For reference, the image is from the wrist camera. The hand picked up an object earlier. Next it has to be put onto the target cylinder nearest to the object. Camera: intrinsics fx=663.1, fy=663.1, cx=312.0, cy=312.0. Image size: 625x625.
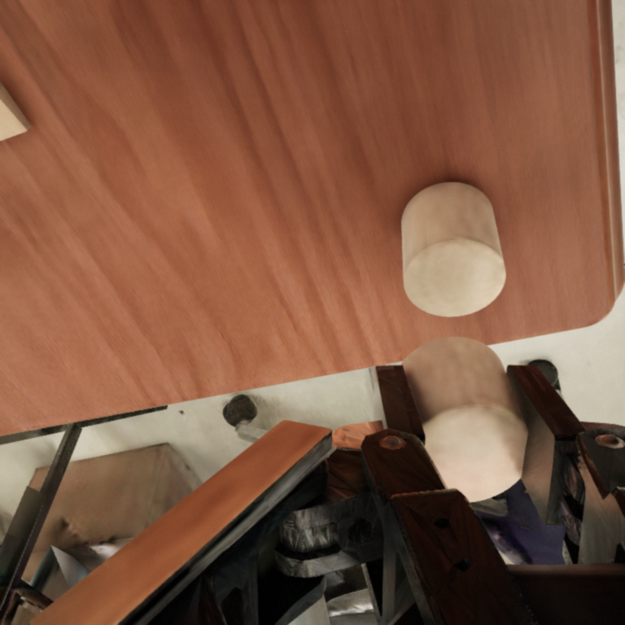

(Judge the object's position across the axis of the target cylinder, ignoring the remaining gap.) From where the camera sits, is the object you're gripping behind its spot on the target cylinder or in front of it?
Behind
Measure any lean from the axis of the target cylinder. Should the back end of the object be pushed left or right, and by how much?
Left, 6°
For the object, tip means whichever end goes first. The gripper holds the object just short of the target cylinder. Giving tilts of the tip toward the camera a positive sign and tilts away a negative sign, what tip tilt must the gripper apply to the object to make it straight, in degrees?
+13°
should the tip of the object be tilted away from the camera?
no
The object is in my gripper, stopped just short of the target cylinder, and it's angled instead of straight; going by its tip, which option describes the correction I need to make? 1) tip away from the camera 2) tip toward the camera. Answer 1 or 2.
2
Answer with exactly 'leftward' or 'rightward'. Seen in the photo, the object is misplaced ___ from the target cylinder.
leftward
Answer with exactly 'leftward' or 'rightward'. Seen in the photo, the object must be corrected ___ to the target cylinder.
rightward
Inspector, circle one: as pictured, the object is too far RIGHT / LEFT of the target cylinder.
Left
